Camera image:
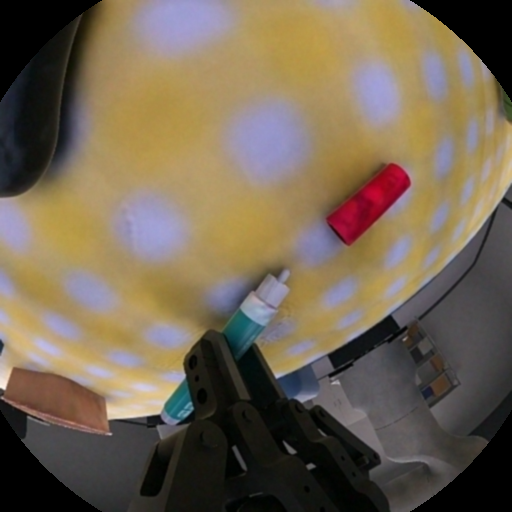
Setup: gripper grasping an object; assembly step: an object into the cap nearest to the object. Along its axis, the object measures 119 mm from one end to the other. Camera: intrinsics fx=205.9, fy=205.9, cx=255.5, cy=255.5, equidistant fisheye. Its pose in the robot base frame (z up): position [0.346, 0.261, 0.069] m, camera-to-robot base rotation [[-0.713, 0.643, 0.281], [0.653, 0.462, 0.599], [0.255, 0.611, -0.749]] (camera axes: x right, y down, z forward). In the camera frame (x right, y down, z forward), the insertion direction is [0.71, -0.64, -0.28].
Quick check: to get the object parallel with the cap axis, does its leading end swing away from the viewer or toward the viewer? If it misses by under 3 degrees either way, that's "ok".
toward

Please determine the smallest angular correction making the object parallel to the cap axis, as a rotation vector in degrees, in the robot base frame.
[0, 20, 0]

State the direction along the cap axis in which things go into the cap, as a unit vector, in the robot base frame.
[-1.00, 0.00, 0.00]

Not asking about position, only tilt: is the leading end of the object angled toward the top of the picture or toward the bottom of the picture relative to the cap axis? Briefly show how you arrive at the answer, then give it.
Leading end at (289, 268)
50 mm back along its center line: (227, 350)
If it were straight, that would be at (218, 325)
The difference has a component of 23.8 px toward the bottom of the picture
At about 1.91 px/mm, that's 23.8 / 1.91 = 12.5 mm
Its back end leans asin(12.5 / 50) = 14° that way, so its leading end points toward the top of the picture
=> up

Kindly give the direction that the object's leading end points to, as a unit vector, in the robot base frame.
[-0.94, 0.00, -0.33]

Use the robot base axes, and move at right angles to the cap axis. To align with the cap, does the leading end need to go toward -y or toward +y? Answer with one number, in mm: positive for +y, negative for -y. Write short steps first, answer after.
Move toward the bottom of the picture ≈ 1.8 mm, along [0.00, 0.67, 0.75]
Move away from the viewer ≈ 0.0 mm, along [0.00, 0.75, -0.67]
y: 1.8 × 0.67 + 0.0 × 0.75 = 1.2 mm
=> +1.2

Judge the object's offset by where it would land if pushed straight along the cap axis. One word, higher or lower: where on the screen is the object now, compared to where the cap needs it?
higher

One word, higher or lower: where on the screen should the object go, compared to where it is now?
lower

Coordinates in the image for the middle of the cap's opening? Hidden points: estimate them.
(336, 232)

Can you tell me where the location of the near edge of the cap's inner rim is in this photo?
(338, 231)

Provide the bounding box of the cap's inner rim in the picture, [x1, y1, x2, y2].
[326, 220, 346, 244]

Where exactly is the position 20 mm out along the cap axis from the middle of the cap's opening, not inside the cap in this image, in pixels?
(303, 262)

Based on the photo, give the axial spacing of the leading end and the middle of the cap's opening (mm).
27.0

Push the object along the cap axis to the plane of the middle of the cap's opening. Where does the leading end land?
(334, 229)

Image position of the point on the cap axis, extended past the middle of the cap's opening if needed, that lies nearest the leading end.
(291, 271)
